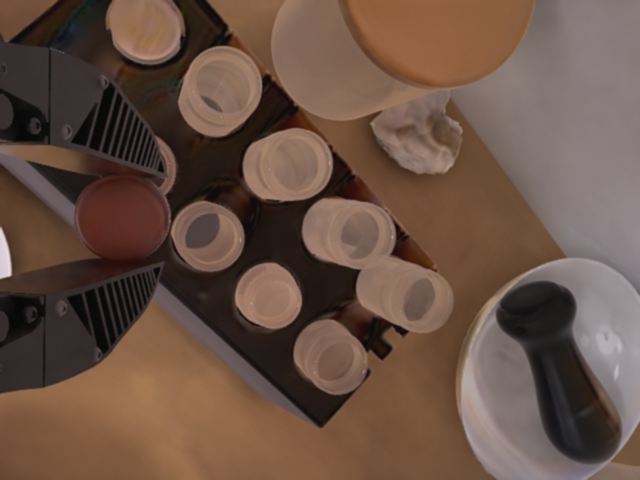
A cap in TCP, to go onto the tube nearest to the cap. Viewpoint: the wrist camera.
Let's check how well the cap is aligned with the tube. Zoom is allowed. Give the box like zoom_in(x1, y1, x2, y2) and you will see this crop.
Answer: zoom_in(0, 130, 290, 420)
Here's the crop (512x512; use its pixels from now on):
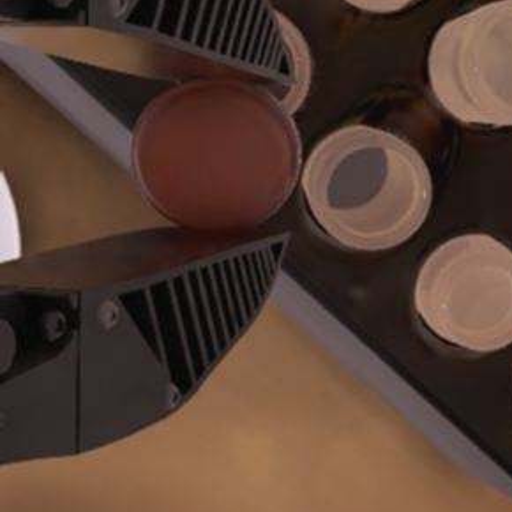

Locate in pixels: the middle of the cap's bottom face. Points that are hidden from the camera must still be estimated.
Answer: [222, 152]

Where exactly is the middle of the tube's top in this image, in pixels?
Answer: [243, 65]

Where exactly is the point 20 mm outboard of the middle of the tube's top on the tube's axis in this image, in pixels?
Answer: [240, 61]

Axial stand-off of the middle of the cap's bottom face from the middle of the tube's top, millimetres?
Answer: Can't tell exactly from nearly end-on: roughly 0 to 11 mm. A look from the side would settle it.

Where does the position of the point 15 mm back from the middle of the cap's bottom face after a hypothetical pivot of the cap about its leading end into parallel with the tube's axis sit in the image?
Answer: [217, 156]

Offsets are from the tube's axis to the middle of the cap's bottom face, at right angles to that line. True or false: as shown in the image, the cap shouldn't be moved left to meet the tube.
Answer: True

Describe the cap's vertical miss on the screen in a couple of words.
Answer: Too far down

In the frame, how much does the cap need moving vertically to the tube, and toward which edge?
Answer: 18 mm, toward the top edge

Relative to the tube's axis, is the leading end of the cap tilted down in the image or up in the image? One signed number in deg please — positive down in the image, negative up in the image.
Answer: 1.0

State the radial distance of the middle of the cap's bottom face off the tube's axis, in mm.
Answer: 18 mm
